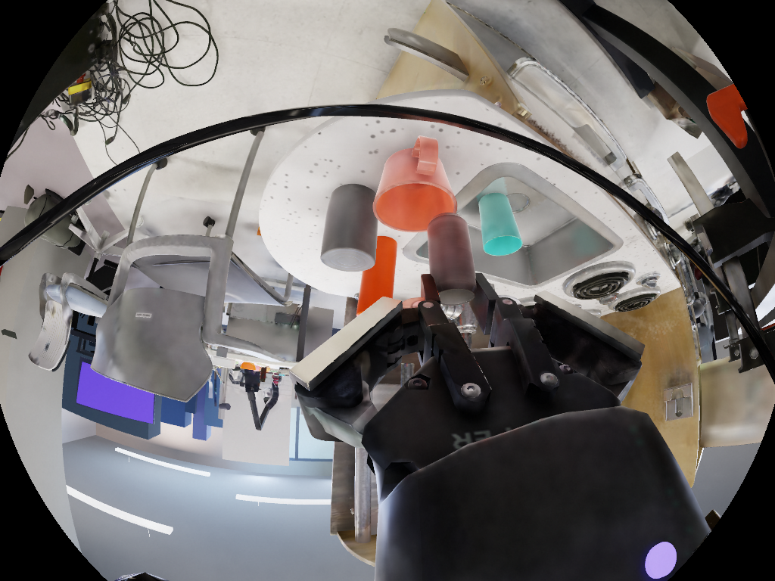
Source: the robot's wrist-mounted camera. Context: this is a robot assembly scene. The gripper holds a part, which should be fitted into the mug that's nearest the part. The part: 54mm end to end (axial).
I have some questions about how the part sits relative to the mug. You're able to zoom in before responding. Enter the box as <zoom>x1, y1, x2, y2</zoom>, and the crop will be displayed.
<zoom>350, 100, 610, 360</zoom>
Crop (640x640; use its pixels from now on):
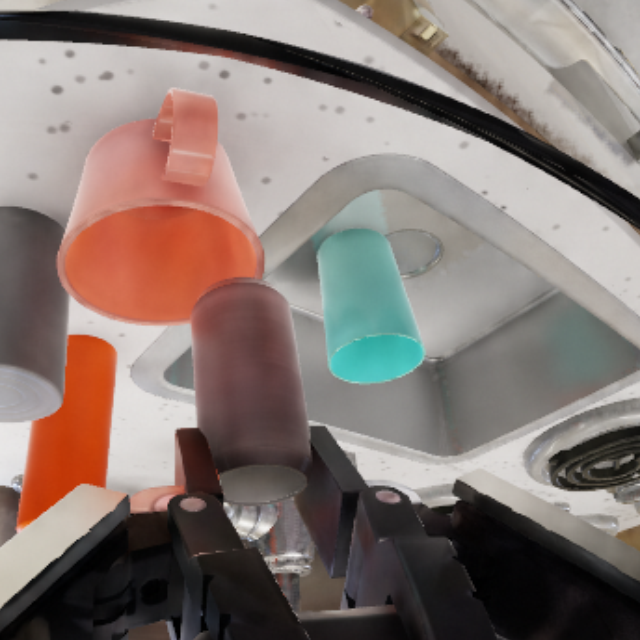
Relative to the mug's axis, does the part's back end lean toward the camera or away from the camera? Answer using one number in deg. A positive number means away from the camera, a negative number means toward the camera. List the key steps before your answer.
Leading end at [239, 305]
50 mm back along its center line: [256, 470]
If it were straight, that would be at [252, 478]
The difference has a component of 6.9 px toward the camera
At about 1.48 px/mm, that's 6.9 / 1.48 = 4.7 mm
Its back end leans asin(4.7 / 50) = 5° that way, so its leading end points away from the camera
Final answer: -5
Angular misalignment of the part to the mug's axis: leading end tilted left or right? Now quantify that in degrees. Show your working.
Leading end at [239, 305]
50 mm back along its center line: [256, 470]
If it were straight, that would be at [252, 478]
The difference has a component of 3.4 px right
At about 4.16 px/mm, that's 3.4 / 4.16 = 0.8 mm
Its back end leans asin(0.8 / 50) = 1° that way, so its leading end points left
Final answer: 1° left
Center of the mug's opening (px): [161, 271]
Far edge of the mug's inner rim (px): [168, 323]
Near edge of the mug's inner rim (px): [151, 206]
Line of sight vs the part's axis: 50°
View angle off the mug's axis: 52°
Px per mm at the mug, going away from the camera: 2.2
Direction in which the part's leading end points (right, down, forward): [0.03, -0.90, 0.44]
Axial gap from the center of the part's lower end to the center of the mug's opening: 11.1 mm
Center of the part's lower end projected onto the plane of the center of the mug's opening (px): [236, 273]
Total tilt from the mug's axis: 5°
